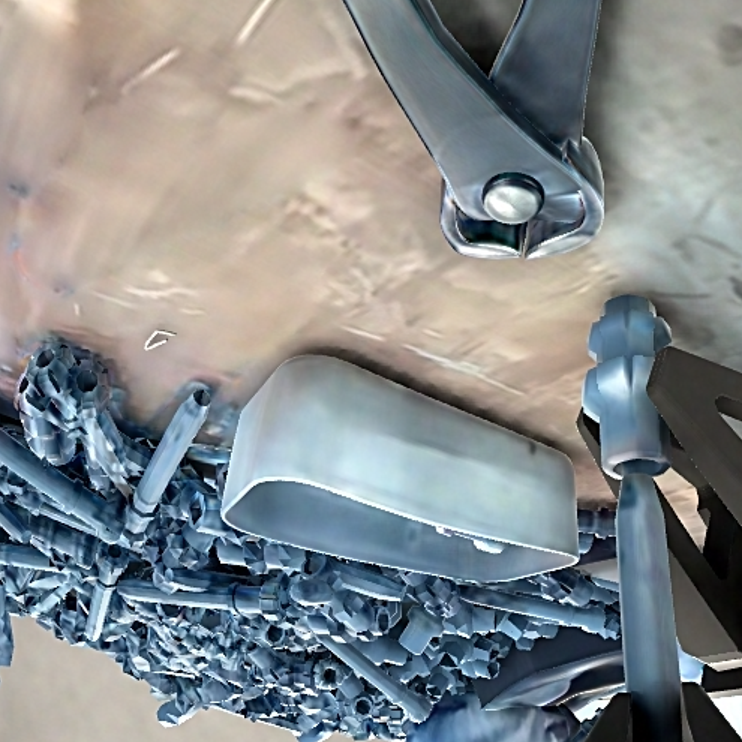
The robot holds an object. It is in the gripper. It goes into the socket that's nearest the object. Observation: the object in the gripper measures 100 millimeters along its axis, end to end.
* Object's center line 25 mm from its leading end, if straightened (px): (645, 592)
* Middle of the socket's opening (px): (637, 468)
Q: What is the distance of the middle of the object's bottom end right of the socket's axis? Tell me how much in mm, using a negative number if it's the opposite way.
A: -0.3
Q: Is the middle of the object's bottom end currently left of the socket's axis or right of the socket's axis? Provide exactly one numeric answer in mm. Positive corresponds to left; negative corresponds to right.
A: 0.3
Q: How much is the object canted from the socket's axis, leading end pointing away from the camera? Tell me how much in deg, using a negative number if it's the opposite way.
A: 4
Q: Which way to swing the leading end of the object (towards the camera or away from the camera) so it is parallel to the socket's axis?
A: Towards
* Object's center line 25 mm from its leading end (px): (645, 591)
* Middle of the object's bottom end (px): (636, 479)
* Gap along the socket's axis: 1.8 mm
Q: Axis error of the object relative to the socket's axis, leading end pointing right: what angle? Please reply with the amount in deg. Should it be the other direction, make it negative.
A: 0
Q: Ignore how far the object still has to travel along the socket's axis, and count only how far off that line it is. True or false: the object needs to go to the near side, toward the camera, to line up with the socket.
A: True
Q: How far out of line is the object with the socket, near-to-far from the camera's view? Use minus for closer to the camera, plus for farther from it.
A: +2.1 mm
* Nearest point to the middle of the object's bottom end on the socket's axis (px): (637, 476)
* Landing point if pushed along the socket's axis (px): (636, 471)
